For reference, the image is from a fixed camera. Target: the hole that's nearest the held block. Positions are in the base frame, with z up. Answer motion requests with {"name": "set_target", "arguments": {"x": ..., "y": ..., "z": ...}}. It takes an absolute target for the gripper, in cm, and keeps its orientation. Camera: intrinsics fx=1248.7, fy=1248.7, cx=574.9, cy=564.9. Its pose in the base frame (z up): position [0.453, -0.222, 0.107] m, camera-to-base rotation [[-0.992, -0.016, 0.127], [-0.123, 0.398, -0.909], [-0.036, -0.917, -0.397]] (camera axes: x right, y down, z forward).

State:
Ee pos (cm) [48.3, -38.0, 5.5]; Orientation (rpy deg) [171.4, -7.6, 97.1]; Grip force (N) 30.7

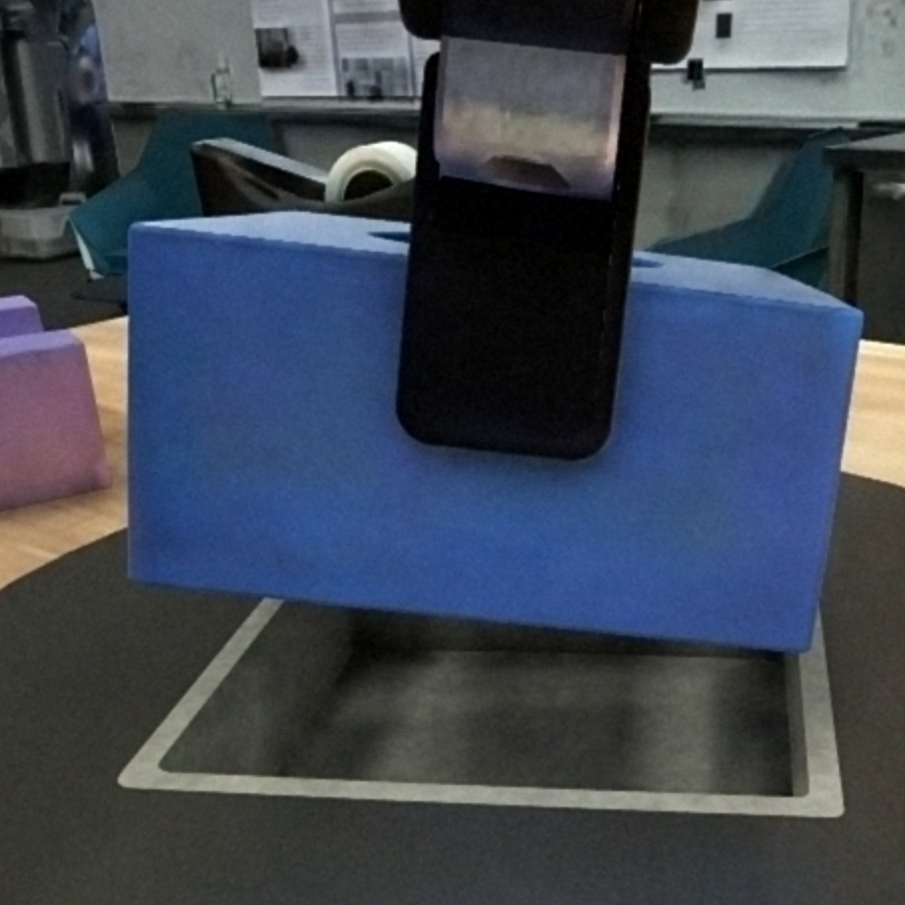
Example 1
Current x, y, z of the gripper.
[48.3, -38.0, 5.5]
